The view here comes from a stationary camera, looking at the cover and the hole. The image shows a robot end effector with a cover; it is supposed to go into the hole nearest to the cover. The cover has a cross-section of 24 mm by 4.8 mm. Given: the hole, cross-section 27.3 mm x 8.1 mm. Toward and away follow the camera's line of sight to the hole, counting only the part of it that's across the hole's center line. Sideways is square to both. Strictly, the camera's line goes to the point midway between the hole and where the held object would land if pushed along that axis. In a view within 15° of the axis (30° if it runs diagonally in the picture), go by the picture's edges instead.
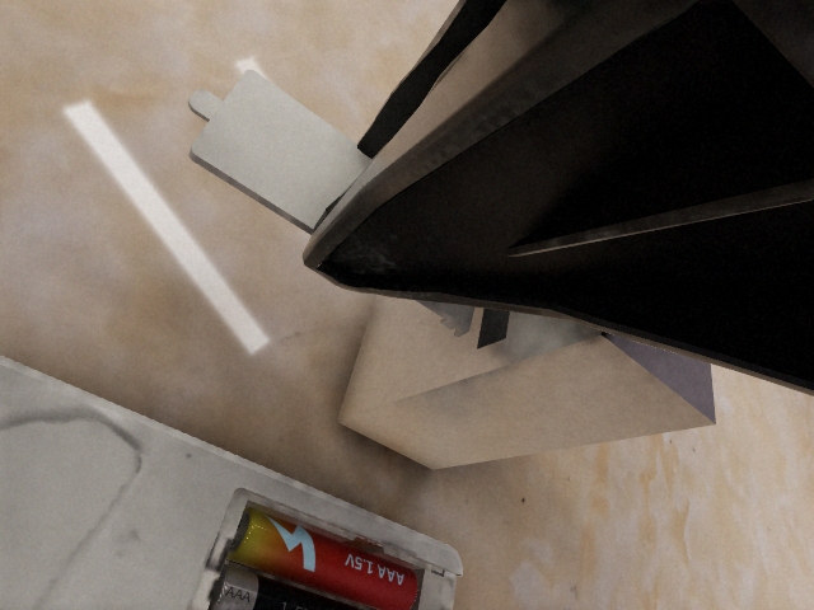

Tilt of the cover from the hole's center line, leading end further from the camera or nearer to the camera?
Nearer
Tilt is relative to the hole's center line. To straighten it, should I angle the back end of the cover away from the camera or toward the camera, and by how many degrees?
Toward the camera, 5 degrees
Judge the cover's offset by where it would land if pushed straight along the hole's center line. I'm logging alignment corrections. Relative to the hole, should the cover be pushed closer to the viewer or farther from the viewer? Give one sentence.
It should be pushed closer to the viewer.
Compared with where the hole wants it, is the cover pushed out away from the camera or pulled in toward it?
Pushed out
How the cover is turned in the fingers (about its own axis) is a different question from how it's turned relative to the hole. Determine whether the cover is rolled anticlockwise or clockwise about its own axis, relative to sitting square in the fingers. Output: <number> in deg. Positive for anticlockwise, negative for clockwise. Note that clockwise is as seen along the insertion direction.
-1
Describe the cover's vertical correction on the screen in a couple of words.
Move it up
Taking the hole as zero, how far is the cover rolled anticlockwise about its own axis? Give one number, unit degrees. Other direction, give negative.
-2
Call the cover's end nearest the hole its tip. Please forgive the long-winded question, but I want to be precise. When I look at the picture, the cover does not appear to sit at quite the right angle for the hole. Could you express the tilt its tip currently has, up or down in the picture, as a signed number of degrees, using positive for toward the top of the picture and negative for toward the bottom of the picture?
+2°
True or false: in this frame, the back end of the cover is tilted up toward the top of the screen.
False
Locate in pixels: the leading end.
[477, 288]
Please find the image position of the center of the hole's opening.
[499, 290]
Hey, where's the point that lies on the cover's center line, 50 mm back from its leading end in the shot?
[271, 150]
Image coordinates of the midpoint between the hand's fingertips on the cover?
[397, 239]
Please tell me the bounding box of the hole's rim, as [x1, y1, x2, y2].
[476, 235, 521, 349]
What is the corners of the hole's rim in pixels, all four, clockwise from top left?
[494, 250], [521, 235], [505, 338], [476, 349]
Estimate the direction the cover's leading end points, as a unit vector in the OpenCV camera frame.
[0.80, 0.49, 0.35]
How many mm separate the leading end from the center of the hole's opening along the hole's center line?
4 mm
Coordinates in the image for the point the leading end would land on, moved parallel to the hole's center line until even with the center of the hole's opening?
[490, 297]
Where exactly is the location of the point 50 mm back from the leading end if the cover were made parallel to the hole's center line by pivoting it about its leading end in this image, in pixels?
[278, 143]
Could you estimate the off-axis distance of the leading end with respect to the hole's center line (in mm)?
3 mm
